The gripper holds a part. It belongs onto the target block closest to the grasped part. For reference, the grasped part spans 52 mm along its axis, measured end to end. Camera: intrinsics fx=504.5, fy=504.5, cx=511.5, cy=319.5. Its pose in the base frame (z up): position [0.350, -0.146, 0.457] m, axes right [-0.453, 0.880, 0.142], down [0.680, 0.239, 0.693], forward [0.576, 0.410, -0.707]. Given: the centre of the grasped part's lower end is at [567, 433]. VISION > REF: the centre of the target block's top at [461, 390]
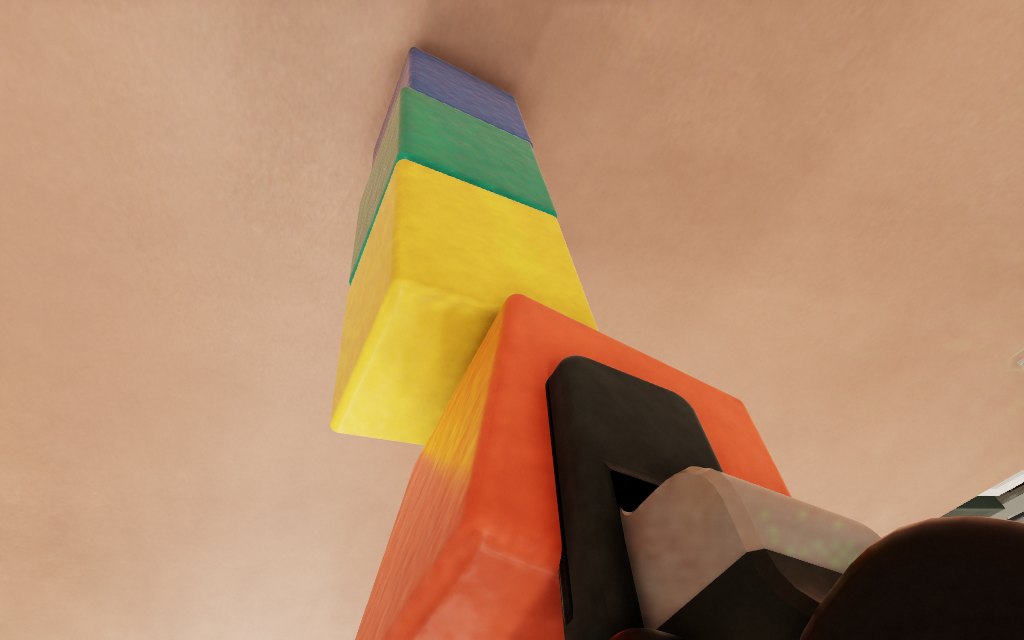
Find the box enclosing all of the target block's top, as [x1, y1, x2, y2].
[328, 285, 605, 460]
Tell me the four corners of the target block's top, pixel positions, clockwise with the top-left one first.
[394, 285], [605, 343], [505, 460], [328, 435]
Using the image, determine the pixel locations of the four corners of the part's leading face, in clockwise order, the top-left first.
[512, 285], [745, 398], [608, 543], [414, 463]
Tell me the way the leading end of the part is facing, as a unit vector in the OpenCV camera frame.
[0.08, -0.48, 0.87]
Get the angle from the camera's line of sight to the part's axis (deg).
41
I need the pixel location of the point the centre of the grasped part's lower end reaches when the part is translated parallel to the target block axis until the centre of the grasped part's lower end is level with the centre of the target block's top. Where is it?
[552, 373]
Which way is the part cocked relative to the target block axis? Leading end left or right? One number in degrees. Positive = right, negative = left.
11
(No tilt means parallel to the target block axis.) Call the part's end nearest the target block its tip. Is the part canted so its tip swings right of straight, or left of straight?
Right
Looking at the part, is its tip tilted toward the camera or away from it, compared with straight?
away
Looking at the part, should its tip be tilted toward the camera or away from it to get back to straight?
toward
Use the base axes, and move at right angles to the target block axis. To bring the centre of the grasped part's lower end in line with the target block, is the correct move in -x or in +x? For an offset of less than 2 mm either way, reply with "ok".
+x
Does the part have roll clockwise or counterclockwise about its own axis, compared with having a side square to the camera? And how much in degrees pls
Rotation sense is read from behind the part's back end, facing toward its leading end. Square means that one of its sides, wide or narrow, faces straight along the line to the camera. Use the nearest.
31° clockwise
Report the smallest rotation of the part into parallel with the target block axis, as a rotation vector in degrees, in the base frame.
[-18, 8, 0]
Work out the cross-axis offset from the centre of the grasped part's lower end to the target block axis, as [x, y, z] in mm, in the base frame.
[12.1, -17.7, 0.0]
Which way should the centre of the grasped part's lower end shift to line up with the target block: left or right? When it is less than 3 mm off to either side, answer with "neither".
left
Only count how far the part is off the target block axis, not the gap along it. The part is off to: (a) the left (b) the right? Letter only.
b
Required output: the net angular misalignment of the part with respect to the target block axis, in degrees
20
